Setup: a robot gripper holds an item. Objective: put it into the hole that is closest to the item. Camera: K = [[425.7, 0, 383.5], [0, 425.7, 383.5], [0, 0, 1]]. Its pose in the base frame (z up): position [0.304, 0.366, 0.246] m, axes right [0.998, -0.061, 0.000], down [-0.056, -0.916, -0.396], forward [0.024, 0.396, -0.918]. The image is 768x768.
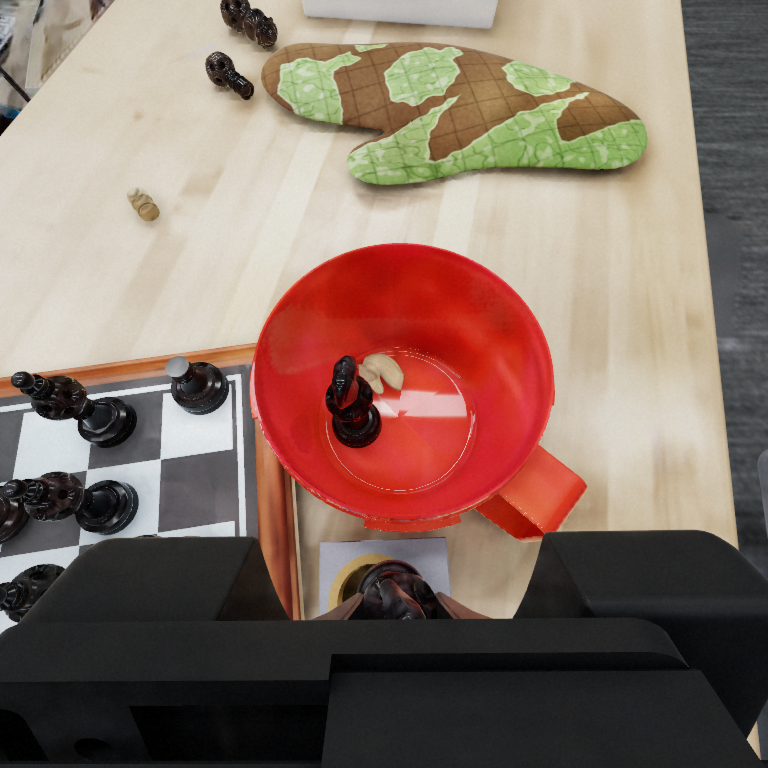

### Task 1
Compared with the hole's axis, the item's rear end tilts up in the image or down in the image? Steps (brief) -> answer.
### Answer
Leading end at (392, 599)
50 mm back along its center line: (399, 614)
If it were straight, that would be at (395, 609)
The difference has a component of 5.0 px down in the image
At about 3.55 px/mm, that's 5.0 / 3.55 = 1.4 mm
Its rear end leans asin(1.4 / 50) = 2° that way, so its leading end points up in the image
Final answer: Down
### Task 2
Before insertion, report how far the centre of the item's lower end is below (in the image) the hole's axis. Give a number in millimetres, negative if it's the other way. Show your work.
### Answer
Leading end at (392, 599), hole at (374, 603)
Gap along the axis ≈ 3.6 mm
Pushed straight in, it lands at (392, 598)
Its miss has a component of 4.6 px up in the image
Scale that way ≈ 2.58 px/mm
Offset = 4.6 / 2.58 = 1.8 mm
Final answer: -1.8
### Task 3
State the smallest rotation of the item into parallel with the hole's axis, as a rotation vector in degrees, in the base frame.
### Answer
[-2, -1, 0]
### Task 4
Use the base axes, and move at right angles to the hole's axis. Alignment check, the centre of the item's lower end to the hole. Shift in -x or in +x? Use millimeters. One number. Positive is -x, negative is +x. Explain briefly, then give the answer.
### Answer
Move right ≈ -8.0 mm, along [1.00, -0.06, 0.00]
Move down in the image ≈ 1.8 mm, along [-0.06, -1.00, 0.00]
x: -8.0 × 1.0 + 1.8 × -0.06 = -8.1 mm
Final answer: 8.1
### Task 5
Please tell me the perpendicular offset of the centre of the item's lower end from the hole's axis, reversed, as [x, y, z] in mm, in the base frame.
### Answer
[-8.1, -1.3, 0.0]
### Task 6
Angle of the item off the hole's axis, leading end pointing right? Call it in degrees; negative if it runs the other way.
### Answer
-1
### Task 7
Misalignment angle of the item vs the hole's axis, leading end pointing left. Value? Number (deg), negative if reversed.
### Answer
1
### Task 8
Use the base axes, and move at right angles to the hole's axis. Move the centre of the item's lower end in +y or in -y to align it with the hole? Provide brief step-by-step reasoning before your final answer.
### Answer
Move right ≈ -8.0 mm, along [1.00, -0.06, 0.00]
Move down in the image ≈ 1.8 mm, along [-0.06, -1.00, 0.00]
y: -8.0 × -0.06 + 1.8 × -1.0 = -1.3 mm
Final answer: -y
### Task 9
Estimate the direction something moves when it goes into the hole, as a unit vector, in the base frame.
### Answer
[0.00, 0.00, -1.00]
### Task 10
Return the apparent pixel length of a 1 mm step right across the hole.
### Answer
2.3
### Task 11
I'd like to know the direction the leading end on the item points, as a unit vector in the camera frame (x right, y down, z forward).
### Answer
[-0.02, 0.37, 0.93]
